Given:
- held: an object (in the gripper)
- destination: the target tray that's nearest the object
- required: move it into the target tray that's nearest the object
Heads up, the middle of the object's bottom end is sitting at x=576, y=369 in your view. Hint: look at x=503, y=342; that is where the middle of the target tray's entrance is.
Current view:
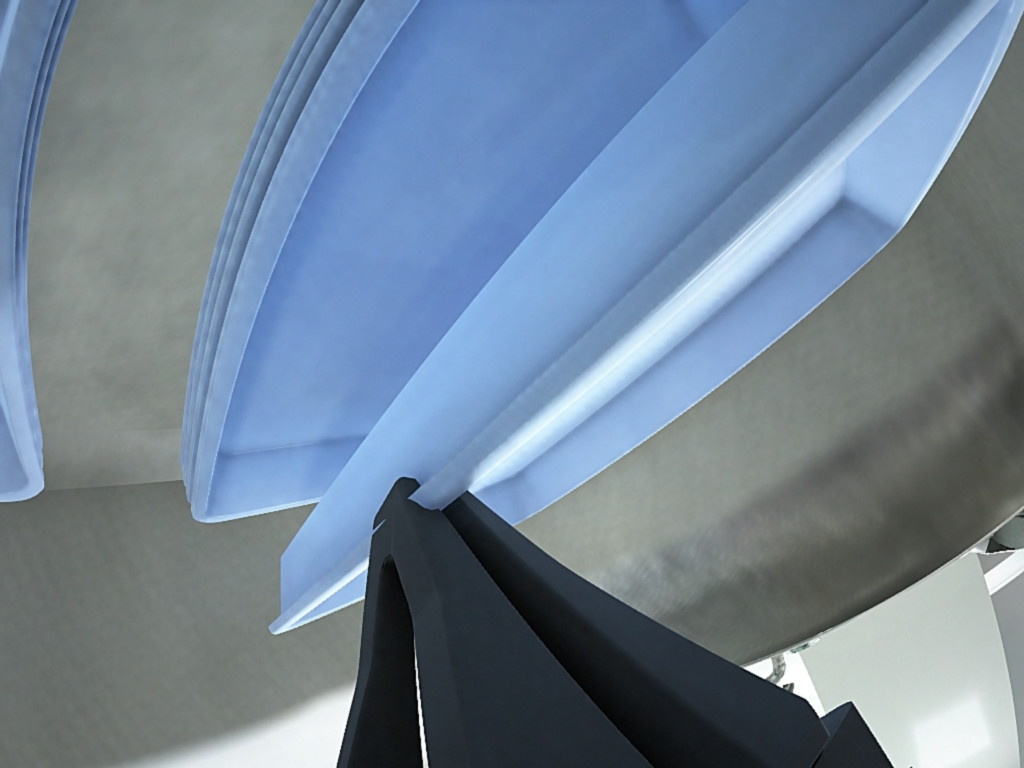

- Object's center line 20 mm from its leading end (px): x=606, y=414
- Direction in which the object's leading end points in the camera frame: [-0.50, -0.81, 0.30]
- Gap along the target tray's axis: 21.6 mm
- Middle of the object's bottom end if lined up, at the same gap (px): x=530, y=390
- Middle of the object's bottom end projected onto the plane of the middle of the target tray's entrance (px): x=548, y=324
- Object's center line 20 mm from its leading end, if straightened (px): x=603, y=415
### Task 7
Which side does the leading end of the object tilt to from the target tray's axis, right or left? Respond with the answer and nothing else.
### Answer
Left
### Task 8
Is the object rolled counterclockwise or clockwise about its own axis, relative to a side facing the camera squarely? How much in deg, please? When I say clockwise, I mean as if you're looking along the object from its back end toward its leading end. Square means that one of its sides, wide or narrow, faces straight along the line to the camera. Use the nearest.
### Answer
28 deg counterclockwise
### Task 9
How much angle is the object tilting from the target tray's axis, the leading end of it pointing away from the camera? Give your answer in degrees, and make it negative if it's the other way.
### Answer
-2
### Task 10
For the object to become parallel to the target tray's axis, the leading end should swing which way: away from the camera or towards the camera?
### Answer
Away
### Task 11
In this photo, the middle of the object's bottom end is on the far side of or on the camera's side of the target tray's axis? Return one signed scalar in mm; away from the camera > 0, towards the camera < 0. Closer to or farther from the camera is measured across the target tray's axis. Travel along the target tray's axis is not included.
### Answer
+6.8
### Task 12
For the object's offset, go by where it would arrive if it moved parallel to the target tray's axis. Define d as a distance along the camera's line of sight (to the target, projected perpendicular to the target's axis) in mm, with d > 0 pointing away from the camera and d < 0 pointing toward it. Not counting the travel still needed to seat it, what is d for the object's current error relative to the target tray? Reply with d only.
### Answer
6.8
